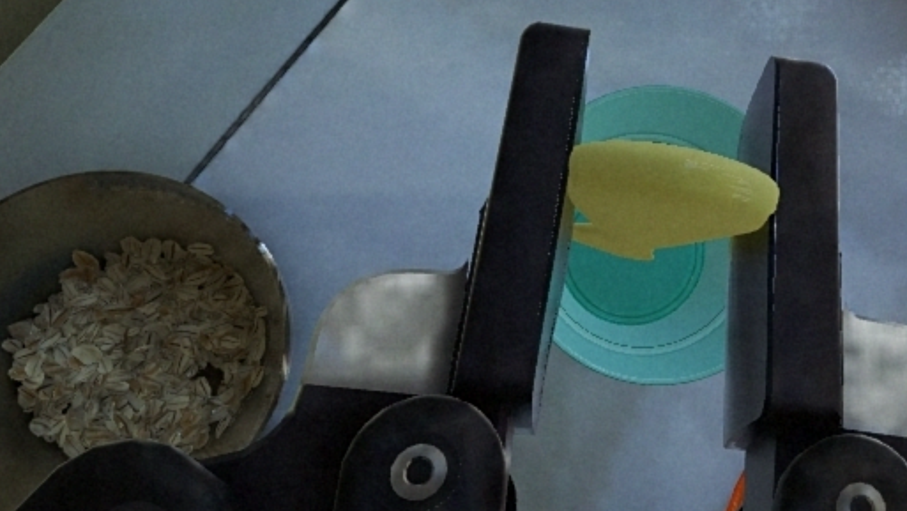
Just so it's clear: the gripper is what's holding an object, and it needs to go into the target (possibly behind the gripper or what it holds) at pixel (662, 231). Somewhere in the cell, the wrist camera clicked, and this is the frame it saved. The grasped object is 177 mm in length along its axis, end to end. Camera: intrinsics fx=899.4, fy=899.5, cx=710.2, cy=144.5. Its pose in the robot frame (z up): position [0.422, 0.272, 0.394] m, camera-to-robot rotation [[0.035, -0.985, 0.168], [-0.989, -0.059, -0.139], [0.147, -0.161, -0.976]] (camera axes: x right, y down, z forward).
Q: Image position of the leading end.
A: (631, 257)
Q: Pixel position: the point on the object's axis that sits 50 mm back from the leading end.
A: (641, 248)
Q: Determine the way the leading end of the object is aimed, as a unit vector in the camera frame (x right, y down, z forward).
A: [-0.13, 0.16, 0.98]
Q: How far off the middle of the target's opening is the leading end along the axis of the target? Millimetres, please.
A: Unclear when looking along the axis: roughly 0 to 20 mm. A side view would help.
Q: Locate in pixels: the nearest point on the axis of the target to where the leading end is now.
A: (663, 230)
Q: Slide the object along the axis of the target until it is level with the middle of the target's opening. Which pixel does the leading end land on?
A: (629, 257)
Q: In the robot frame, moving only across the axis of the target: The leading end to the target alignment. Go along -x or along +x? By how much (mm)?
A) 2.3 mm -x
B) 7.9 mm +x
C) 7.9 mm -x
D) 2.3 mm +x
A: B
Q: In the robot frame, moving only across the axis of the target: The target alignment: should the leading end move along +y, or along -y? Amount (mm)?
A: -y, 8.9 mm
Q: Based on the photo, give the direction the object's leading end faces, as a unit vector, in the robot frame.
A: [0.00, -0.01, -1.00]
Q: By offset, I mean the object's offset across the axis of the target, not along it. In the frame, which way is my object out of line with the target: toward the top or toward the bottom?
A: bottom
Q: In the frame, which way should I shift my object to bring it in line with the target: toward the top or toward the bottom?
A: top
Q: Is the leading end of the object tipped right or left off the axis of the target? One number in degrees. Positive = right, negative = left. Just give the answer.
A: 1
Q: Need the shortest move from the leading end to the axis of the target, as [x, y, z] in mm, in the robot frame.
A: [7.9, -8.9, 0.0]
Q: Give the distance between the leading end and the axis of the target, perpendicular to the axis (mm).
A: 11.9 mm
